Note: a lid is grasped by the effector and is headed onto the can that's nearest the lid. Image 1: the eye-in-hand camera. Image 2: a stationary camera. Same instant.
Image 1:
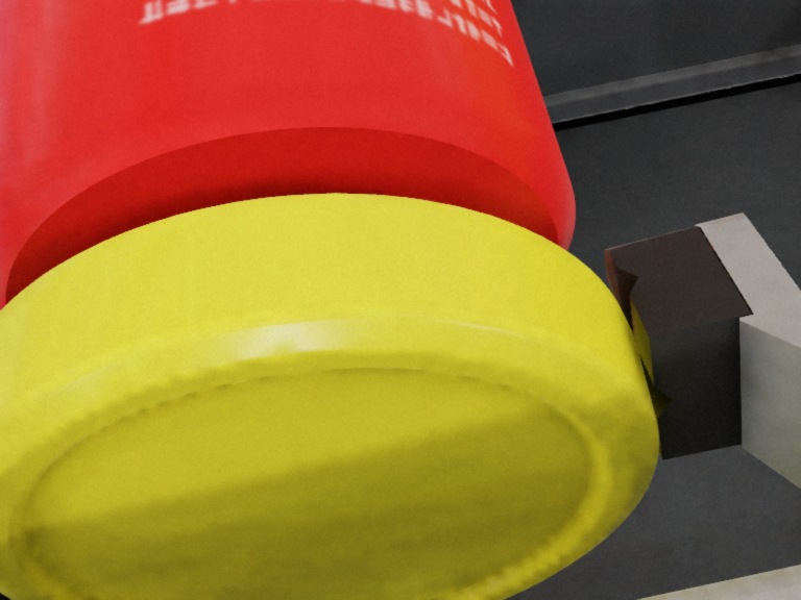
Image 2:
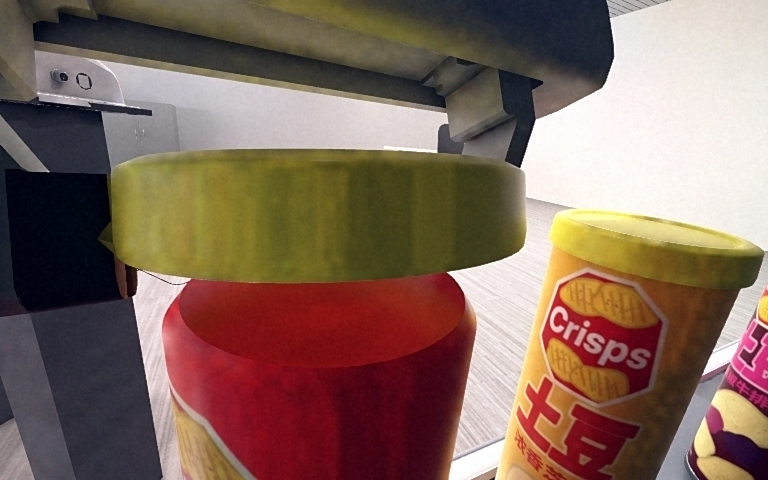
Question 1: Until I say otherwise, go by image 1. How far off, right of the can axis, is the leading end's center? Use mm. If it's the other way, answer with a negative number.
0.2
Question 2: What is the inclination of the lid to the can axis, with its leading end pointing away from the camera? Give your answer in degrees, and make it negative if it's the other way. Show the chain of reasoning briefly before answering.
Leading end at (313, 425)
10 mm back along its center line: (320, 507)
If it were straight, that would be at (324, 512)
The difference has a component of 4.4 px closer to the camera
At about 2.95 px/mm, that's 4.4 / 2.95 = 1.5 mm
Its back end leans asin(1.5 / 10) = 9° that way, so its leading end points farther from the camera
=> 9
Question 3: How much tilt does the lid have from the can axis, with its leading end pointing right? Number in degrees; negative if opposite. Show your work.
Leading end at (313, 425)
10 mm back along its center line: (320, 507)
If it were straight, that would be at (324, 512)
The difference has a component of 3.4 px left
At about 9.56 px/mm, that's 3.4 / 9.56 = 0.4 mm
Its back end leans asin(0.4 / 10) = 2° that way, so its leading end points right
=> 2
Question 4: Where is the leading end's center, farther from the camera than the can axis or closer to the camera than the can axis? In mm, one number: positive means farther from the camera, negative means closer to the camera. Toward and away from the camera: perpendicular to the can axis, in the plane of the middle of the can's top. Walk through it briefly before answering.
Image 1: leading end at (313, 425), can at (296, 308)
Image 2: leading end at (338, 232), can at (332, 279)
Let g be the gap along the axis, d the offset away from image 1's camera, and s the offset to the right in image 1
s ≈ 0.2 mm
In image 1 it looks 13.1 mm out along the axis: 0.86 g + 0.5 d = 13.1
In image 2 it looks 9.7 mm out along the axis: 0.91 g - 0.41 d + 0.06 s = 9.7
Solving: g = 12.6 mm, d = 4.4 mm
=> 4.4
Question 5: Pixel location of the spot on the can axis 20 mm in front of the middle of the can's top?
(318, 474)
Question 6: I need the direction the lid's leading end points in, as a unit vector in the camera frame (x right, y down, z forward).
[-0.14, -0.77, 0.62]
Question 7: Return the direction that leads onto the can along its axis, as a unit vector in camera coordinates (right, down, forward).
[-0.17, -0.85, 0.50]
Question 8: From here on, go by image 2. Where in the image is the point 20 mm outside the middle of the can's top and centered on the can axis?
(335, 194)
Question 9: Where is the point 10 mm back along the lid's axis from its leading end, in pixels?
(337, 184)
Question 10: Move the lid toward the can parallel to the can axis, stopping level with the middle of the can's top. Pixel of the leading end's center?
(336, 287)
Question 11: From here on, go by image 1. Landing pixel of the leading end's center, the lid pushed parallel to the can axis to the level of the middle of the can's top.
(300, 327)
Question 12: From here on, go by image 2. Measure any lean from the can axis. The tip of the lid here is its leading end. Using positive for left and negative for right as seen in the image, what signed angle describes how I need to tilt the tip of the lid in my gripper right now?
3°
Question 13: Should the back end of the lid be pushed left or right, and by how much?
Right, 3°
